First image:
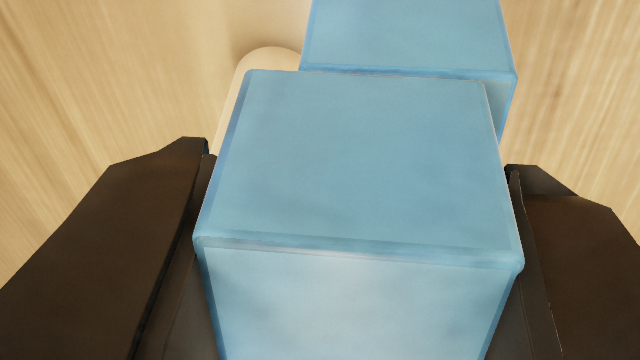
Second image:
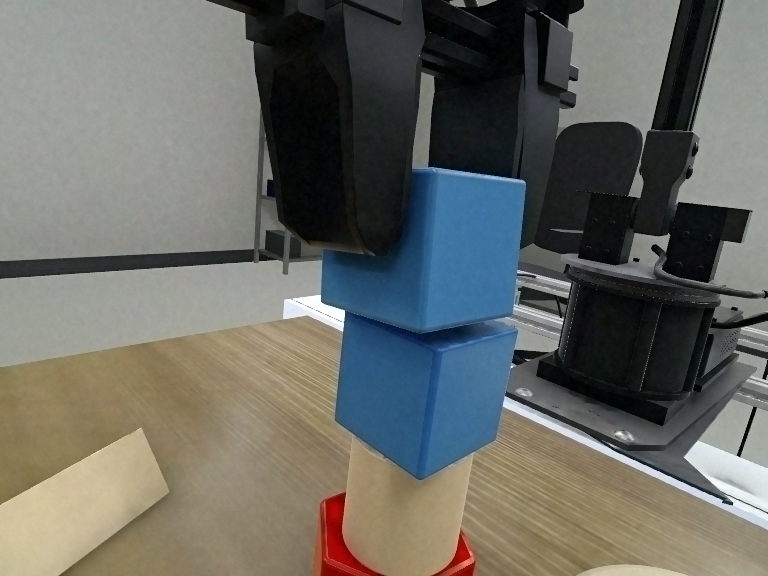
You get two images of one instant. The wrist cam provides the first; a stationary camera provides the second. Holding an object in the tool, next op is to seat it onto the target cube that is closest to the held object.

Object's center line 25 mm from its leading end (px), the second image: (424, 192)
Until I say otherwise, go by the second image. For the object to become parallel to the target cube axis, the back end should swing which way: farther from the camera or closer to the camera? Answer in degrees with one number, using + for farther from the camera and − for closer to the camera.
-4
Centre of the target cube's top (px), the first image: (398, 151)
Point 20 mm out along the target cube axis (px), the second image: (443, 229)
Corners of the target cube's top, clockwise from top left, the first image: (295, 65), (523, 74), (480, 220), (305, 209)
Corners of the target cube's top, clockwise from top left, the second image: (342, 307), (425, 295), (521, 328), (439, 350)
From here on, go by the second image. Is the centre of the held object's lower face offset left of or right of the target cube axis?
Left
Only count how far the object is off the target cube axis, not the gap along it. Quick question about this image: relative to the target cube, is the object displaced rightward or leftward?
It's displaced leftward.
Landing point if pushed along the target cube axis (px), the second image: (414, 321)
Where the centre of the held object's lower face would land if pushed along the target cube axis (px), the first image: (358, 151)
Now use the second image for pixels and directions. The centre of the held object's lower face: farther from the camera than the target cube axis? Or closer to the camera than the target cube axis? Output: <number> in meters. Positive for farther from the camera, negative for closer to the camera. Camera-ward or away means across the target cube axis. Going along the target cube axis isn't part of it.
-0.0046
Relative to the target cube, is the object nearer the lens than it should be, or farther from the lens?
Nearer
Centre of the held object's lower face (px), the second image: (416, 310)
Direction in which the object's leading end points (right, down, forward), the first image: [0.08, -0.68, 0.73]
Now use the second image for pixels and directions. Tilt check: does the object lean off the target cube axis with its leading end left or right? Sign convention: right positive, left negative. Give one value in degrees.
3
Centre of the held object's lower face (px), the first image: (357, 164)
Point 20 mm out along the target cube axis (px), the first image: (398, 269)
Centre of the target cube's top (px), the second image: (431, 318)
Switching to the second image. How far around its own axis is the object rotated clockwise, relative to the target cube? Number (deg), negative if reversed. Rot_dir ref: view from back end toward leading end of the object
1
